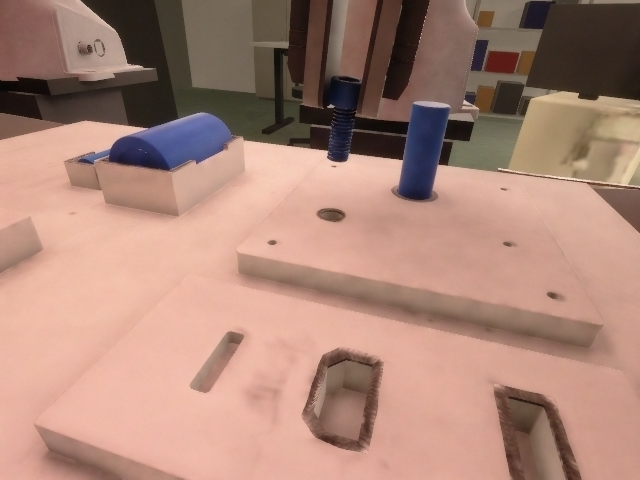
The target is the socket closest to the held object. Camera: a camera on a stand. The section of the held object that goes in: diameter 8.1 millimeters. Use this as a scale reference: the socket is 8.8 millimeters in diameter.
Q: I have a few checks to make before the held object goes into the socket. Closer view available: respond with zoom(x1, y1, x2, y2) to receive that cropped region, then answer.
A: zoom(240, 40, 440, 240)
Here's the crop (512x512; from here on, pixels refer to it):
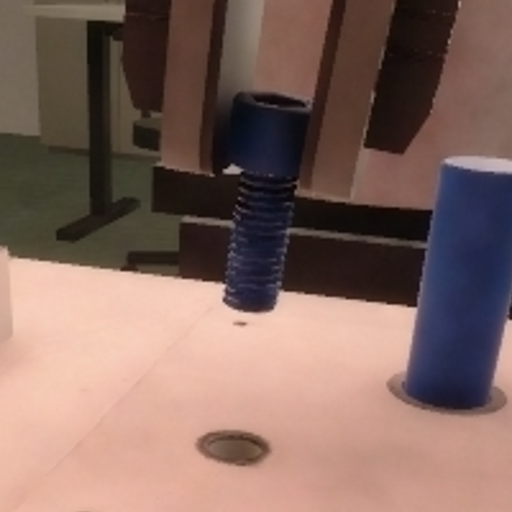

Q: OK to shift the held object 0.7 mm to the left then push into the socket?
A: Not yet. Swing the held object's back end 4° to the left and 5° further from the camera, pivoting on its bottom. Then make that move, and guide it straight in.
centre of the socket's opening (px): (234, 447)
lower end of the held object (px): (249, 303)
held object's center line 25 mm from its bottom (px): (276, 125)
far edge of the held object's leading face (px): (250, 293)
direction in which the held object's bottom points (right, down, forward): [-0.11, 0.81, 0.58]
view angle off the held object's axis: 68°
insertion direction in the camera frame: [-0.04, 0.86, 0.50]
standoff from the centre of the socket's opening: 23.8 mm
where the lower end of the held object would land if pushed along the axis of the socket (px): (239, 448)
